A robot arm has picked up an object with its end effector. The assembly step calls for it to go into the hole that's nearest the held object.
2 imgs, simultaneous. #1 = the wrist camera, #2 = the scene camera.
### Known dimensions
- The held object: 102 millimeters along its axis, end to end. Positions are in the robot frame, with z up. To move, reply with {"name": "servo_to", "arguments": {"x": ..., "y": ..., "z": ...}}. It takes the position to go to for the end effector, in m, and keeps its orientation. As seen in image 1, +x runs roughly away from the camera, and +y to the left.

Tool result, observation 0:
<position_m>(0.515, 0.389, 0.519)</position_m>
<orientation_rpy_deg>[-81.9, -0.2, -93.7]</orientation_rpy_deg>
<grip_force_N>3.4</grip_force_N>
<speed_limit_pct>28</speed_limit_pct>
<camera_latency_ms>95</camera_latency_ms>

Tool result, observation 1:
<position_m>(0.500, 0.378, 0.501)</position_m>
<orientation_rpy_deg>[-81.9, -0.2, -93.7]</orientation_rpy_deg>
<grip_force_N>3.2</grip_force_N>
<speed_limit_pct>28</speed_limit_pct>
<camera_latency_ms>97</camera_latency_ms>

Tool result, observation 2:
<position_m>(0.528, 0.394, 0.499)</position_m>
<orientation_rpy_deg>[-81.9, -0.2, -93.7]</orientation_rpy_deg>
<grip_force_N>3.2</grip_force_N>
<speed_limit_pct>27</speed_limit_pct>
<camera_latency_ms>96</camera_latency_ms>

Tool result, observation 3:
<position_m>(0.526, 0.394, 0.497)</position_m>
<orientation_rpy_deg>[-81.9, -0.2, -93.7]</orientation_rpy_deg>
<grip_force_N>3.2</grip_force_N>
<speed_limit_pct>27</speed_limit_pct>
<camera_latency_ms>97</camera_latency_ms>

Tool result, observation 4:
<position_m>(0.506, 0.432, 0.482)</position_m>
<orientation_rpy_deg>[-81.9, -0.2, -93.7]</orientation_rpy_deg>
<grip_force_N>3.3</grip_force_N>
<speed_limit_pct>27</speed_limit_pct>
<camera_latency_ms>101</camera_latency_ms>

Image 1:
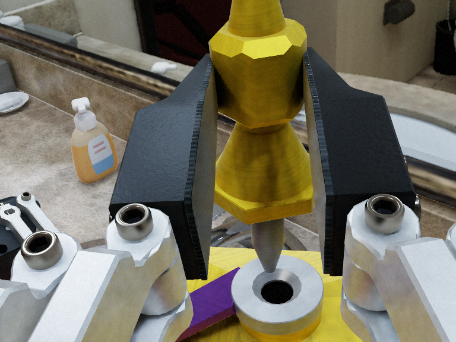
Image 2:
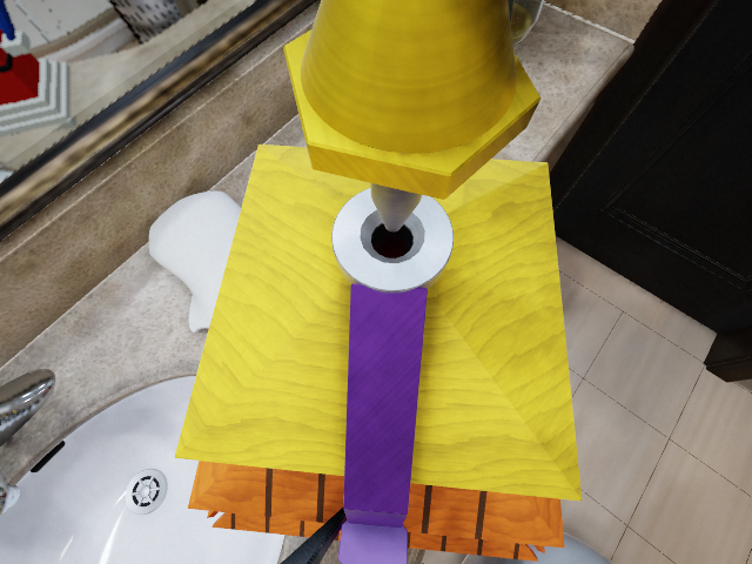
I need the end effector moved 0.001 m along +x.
{"name": "servo_to", "arguments": {"x": 0.507, "y": 0.432, "z": 0.482}}
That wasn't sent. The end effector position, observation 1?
(0.500, 0.378, 0.501)
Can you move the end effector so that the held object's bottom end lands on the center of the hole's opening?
{"name": "servo_to", "arguments": {"x": 0.506, "y": 0.430, "z": 0.474}}
